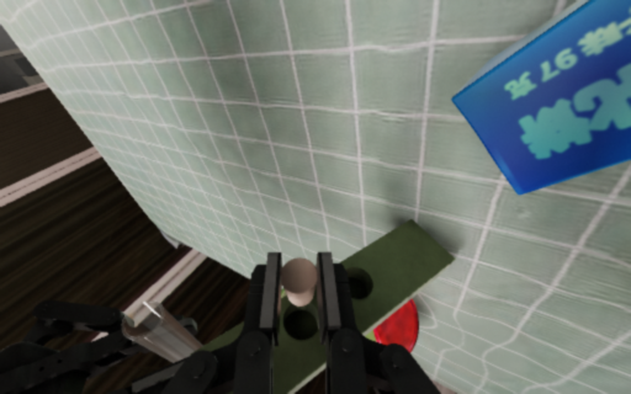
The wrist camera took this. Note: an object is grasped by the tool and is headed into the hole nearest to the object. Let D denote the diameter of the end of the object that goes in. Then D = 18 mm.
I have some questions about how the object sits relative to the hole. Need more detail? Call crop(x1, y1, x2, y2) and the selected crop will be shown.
crop(270, 210, 400, 340)
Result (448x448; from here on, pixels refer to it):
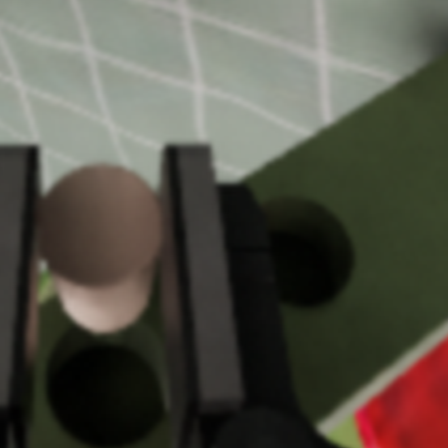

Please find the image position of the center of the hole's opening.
[109, 377]

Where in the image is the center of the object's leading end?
[105, 285]

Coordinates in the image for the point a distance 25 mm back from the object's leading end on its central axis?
[99, 226]

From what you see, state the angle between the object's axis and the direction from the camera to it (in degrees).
19 degrees

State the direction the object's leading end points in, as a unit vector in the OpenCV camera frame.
[-0.01, 0.63, 0.77]

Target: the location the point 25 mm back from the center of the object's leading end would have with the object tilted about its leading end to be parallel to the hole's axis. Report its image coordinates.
[112, 218]

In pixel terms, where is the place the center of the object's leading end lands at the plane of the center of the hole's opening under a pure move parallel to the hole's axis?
[102, 312]

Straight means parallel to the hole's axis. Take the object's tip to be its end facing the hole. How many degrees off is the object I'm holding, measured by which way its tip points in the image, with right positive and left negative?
4°

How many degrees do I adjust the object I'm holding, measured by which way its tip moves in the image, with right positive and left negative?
-4°

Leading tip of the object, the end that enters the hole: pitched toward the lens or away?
Away

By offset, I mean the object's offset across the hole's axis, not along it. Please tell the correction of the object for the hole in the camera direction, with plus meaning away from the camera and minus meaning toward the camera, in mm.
-11 mm

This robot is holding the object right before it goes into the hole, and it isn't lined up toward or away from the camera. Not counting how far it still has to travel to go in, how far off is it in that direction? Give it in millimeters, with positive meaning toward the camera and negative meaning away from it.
-11 mm
